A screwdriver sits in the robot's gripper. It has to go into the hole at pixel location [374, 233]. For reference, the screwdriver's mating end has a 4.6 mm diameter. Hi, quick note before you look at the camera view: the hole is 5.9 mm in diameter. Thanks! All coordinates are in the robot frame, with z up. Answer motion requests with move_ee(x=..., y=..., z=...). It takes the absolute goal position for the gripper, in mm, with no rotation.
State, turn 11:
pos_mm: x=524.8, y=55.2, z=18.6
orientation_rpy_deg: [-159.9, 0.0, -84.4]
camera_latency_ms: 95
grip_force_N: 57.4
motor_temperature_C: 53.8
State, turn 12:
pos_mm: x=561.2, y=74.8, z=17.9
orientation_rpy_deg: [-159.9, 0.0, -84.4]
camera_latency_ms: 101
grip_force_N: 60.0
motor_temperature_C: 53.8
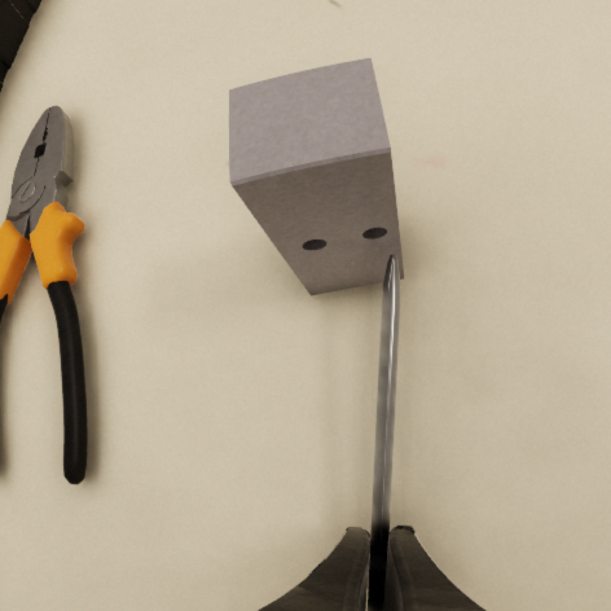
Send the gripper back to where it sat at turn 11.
move_ee(x=524.8, y=55.2, z=18.6)
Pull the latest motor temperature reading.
53.8 C
